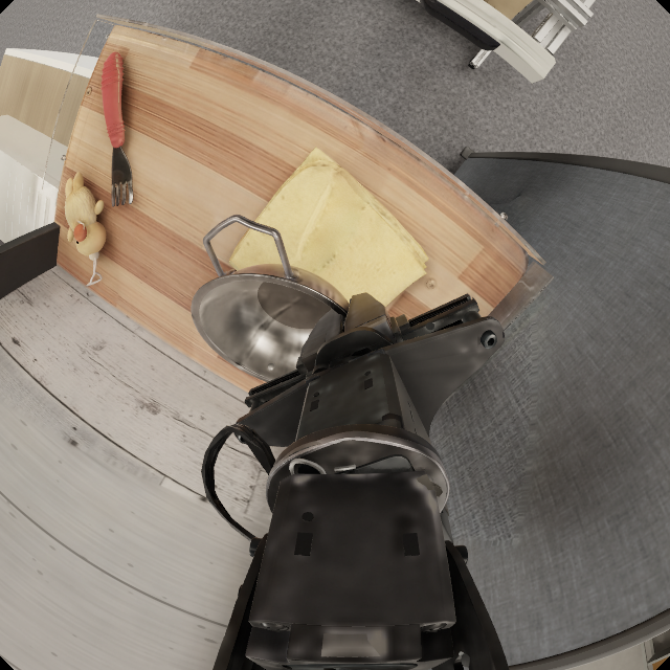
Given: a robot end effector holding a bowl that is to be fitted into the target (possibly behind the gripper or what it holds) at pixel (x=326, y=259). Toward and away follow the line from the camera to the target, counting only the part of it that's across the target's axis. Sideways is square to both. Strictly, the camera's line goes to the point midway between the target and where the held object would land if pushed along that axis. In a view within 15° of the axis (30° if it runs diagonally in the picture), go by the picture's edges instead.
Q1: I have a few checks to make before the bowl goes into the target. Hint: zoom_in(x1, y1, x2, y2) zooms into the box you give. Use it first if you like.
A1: zoom_in(200, 110, 480, 390)
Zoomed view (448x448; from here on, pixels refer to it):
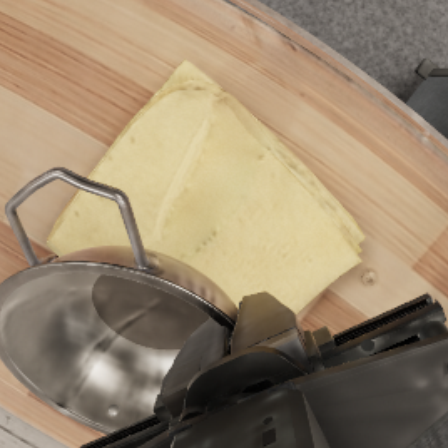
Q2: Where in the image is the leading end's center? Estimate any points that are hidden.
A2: [149, 307]
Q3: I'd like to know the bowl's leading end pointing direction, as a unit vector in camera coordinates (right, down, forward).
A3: [0.20, -0.78, 0.59]
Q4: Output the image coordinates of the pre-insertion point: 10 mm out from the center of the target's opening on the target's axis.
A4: [198, 246]
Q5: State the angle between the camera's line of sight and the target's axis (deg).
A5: 19.5
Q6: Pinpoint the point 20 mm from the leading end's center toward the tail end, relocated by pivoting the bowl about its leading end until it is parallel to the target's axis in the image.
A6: [135, 333]
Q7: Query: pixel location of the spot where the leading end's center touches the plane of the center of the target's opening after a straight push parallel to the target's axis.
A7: [173, 263]
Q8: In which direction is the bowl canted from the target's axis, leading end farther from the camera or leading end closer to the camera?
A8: closer
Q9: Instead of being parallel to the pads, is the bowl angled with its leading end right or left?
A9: right
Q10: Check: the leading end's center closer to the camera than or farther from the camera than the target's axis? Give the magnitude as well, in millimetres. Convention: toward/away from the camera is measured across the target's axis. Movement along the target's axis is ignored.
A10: 16.4 mm farther
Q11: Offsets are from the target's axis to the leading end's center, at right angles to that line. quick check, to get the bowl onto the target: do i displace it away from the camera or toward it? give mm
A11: toward the camera, 16.4 mm
